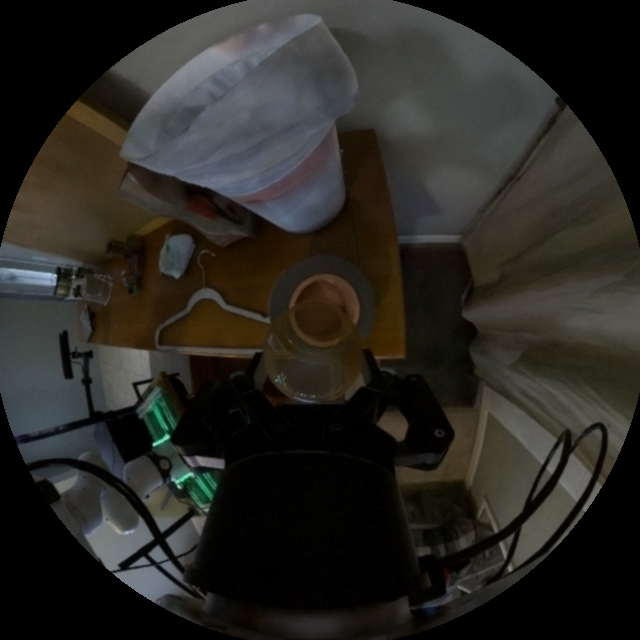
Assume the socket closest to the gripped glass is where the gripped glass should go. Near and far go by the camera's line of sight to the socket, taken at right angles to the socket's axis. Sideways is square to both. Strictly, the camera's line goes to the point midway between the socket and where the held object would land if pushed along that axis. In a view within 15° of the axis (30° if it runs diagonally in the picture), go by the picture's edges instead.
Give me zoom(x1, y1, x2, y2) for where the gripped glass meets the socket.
zoom(210, 210, 410, 410)
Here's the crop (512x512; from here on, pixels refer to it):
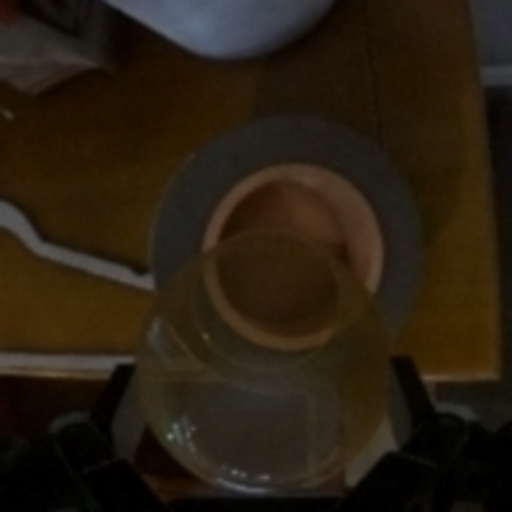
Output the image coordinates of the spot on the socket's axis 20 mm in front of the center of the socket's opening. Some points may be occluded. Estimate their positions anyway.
[307, 262]
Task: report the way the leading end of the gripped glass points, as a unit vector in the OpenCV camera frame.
[-0.01, -0.30, 0.95]
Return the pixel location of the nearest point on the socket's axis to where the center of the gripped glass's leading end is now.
[316, 265]
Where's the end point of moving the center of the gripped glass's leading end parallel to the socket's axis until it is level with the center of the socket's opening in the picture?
[252, 290]
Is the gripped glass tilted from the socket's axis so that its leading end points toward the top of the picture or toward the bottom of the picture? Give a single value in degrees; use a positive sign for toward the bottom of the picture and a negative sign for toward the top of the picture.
-15
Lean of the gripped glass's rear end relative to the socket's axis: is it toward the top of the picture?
no
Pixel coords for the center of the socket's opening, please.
[296, 258]
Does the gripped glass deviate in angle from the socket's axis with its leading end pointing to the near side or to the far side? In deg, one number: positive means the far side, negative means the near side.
7
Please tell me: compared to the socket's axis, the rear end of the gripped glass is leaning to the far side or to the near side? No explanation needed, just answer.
near side
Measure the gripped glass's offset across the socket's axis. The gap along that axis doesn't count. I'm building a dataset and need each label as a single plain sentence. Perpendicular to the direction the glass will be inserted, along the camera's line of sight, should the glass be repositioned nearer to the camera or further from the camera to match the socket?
It should be repositioned further from the camera.
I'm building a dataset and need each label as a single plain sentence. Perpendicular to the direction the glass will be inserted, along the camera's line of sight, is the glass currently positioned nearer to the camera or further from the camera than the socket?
It is positioned nearer to the camera.
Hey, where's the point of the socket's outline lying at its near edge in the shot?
[225, 219]
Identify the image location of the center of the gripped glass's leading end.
[266, 302]
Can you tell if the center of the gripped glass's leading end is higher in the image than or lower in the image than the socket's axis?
lower
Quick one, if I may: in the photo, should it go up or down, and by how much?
Up, 25 mm
